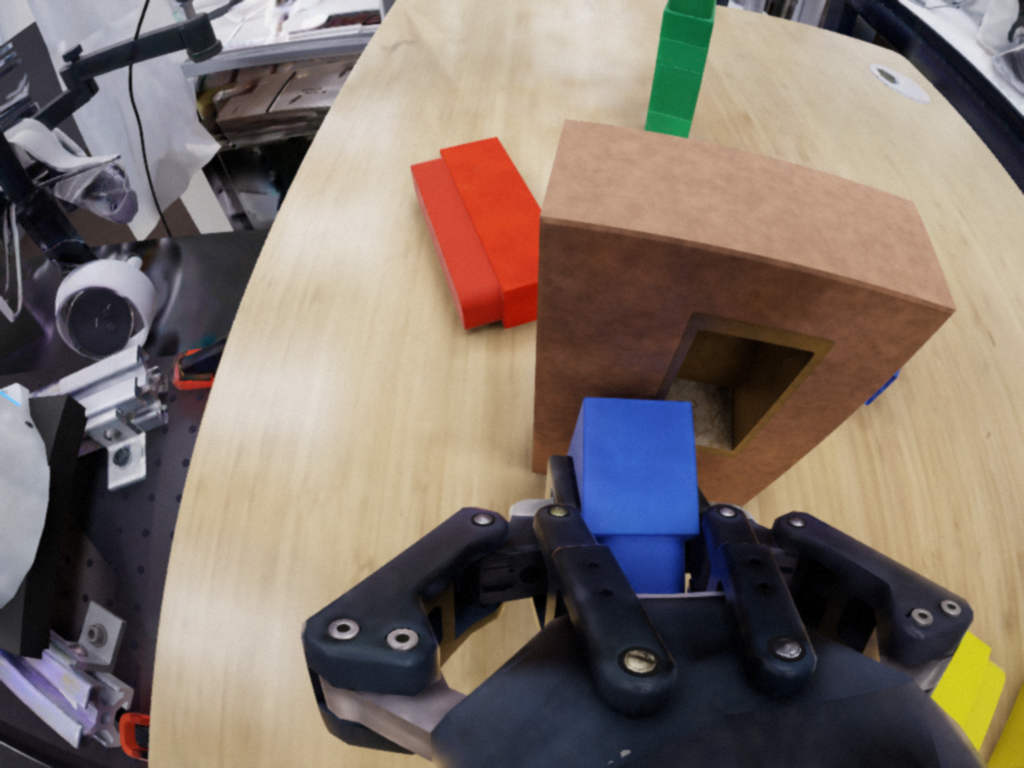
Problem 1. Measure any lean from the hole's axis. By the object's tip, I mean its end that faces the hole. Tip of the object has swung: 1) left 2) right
1
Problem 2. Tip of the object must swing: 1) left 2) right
2
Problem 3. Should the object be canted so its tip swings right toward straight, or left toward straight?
Right
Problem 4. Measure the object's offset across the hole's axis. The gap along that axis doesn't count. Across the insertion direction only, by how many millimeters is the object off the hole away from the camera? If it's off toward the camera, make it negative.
+20.3 mm
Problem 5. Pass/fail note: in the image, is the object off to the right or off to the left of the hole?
Off to the left
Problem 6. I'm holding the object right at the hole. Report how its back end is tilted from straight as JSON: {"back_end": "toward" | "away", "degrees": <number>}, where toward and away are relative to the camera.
{"back_end": "away", "degrees": 6}
